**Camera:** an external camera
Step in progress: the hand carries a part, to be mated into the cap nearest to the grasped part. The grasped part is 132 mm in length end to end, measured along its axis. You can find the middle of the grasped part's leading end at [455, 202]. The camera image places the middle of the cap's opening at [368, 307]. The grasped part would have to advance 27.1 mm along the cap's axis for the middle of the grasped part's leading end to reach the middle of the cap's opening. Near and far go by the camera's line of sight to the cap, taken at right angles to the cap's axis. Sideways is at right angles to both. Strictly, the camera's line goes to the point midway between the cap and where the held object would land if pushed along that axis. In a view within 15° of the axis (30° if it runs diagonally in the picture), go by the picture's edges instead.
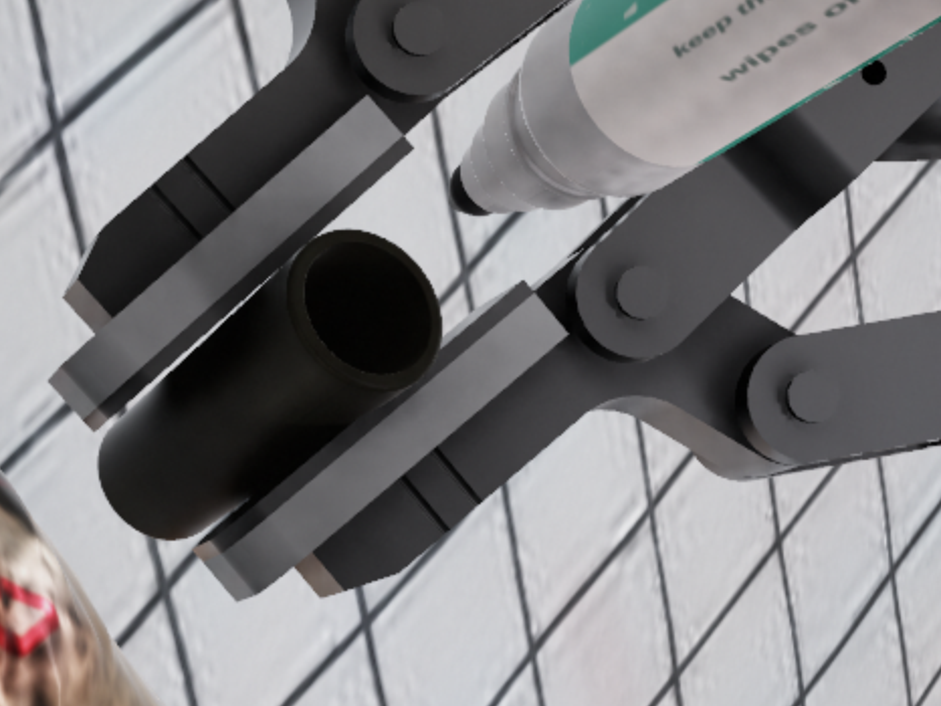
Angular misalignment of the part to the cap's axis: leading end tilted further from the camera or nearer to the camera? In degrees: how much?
10° further

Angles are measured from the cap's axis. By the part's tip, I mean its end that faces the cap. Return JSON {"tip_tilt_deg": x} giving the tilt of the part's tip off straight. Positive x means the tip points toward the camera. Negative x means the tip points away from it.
{"tip_tilt_deg": -10}

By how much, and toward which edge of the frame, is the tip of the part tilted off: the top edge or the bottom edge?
3° toward the top edge

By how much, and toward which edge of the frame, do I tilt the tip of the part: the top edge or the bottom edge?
3° toward the bottom edge

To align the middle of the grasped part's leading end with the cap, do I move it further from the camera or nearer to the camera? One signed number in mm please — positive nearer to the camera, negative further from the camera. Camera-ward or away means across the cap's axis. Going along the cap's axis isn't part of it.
-7.0

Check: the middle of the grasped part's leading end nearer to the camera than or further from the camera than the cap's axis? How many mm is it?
7.0 mm nearer

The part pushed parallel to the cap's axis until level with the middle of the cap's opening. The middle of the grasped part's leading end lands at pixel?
[304, 326]
